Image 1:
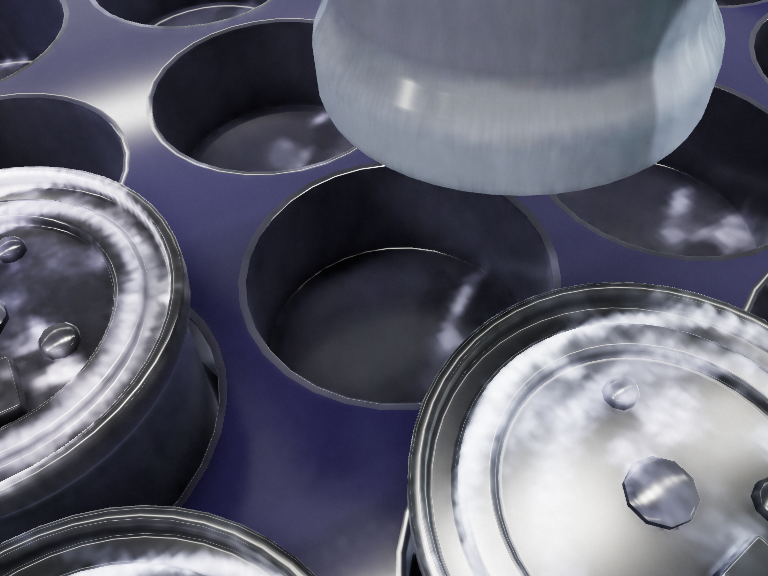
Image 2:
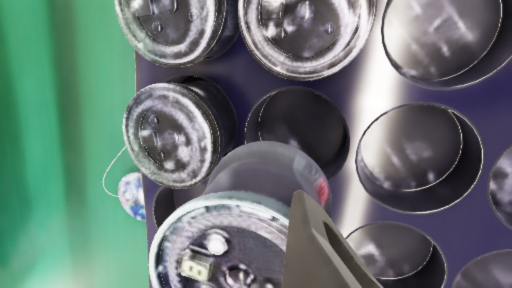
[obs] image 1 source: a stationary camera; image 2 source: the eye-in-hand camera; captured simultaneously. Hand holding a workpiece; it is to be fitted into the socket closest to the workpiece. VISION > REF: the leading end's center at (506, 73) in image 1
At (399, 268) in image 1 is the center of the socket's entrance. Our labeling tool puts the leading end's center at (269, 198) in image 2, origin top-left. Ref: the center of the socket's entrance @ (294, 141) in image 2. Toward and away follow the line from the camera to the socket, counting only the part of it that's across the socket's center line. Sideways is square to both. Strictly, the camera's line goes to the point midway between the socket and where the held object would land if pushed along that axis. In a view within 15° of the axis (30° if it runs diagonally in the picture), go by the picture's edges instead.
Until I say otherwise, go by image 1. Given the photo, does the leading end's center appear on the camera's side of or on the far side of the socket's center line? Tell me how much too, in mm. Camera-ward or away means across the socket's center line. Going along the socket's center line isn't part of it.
far side, 7.9 mm
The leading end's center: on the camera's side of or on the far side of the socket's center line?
far side
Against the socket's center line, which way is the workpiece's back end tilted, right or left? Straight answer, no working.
left
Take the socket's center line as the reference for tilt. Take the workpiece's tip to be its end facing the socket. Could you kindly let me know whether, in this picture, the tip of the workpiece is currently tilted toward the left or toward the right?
The tip is tilted toward the right.
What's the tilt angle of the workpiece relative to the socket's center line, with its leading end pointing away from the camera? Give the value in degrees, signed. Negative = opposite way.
-3
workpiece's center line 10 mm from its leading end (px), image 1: (511, 23)
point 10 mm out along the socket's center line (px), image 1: (399, 240)
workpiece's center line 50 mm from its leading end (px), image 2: (249, 250)
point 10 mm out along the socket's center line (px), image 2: (292, 145)
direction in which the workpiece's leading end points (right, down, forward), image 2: [0.21, -0.30, 0.93]
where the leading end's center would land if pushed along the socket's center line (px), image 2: (285, 167)
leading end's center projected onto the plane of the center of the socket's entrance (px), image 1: (482, 248)
